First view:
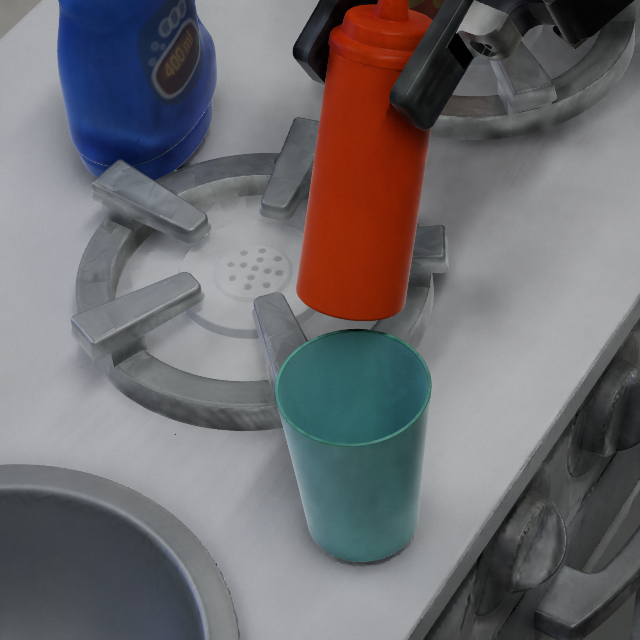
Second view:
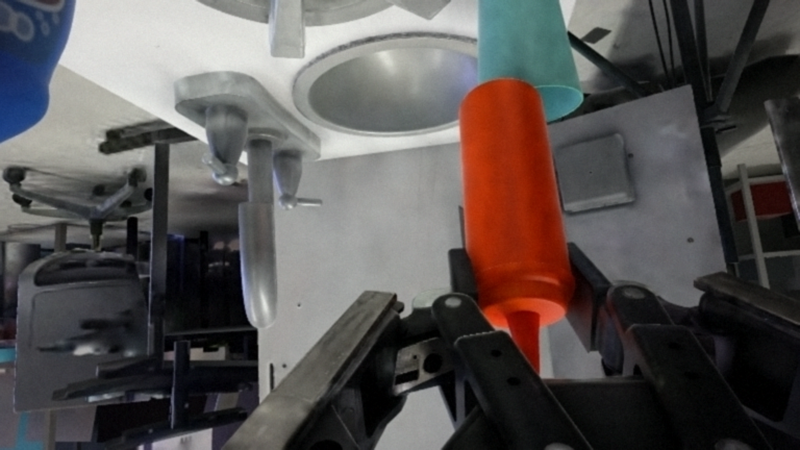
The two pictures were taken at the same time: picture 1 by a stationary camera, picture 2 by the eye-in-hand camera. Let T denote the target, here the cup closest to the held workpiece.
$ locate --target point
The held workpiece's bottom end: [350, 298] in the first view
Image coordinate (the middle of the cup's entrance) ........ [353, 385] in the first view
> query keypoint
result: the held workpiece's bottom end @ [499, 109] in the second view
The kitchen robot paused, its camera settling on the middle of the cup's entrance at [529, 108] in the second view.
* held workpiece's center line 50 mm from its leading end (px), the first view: [371, 151]
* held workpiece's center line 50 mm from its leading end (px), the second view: [510, 205]
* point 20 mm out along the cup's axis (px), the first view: [349, 342]

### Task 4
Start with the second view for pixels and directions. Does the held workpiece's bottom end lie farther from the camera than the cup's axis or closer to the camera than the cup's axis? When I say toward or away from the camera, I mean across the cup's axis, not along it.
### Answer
closer

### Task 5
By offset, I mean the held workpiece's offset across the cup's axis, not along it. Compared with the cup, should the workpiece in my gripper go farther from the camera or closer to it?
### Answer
It should go farther from the camera.
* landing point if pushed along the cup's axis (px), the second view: [497, 91]
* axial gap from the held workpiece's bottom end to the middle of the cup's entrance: 8 mm
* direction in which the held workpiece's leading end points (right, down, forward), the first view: [-0.13, 0.90, 0.43]

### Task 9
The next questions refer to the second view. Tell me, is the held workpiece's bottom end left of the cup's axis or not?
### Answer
yes
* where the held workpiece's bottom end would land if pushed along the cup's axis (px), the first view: [351, 316]
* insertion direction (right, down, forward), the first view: [0.06, 0.68, 0.73]
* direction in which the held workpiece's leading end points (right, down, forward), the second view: [0.04, -0.85, 0.53]

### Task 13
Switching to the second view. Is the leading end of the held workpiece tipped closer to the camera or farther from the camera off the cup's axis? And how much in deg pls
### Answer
farther, 24°

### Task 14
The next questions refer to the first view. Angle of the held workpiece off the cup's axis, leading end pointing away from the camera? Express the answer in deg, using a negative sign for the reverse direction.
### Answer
-21

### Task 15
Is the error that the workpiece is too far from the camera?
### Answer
Yes
